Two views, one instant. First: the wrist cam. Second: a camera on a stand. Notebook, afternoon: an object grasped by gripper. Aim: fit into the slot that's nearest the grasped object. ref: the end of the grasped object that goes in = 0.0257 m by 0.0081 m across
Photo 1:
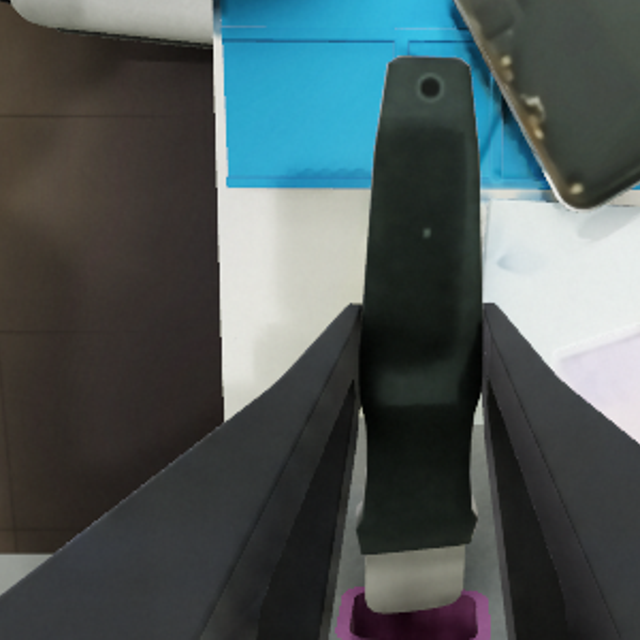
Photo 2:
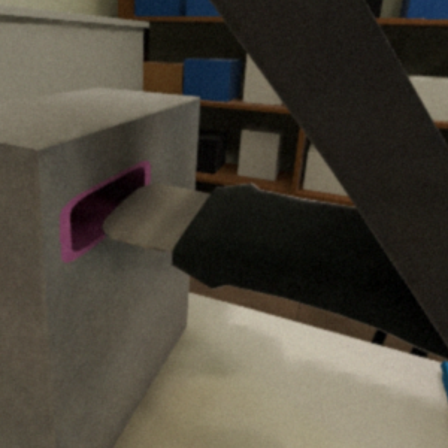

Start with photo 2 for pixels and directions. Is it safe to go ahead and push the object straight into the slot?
No. Roll the object 8.0° clockwise, as seen from its rear end. Then push it straight in.

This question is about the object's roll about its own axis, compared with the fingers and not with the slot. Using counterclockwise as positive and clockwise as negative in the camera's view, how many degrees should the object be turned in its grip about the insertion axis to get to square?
-6.2°

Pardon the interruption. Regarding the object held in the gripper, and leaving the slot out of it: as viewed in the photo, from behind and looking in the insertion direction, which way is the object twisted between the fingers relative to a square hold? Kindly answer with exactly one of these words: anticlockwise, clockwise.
anticlockwise
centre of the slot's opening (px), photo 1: x=414, y=615
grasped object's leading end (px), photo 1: x=414, y=609
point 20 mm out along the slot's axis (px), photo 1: x=417, y=532
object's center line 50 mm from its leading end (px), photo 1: x=420, y=394
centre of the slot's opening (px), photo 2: x=113, y=204
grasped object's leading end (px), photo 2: x=120, y=204
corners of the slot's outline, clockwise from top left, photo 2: x=69, y=204, x=145, y=163, x=144, y=204, x=71, y=257
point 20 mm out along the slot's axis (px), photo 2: x=207, y=225
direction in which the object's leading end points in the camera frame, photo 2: [-0.91, -0.16, 0.38]
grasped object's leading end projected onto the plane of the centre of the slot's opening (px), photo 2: x=113, y=202
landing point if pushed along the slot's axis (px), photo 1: x=414, y=617
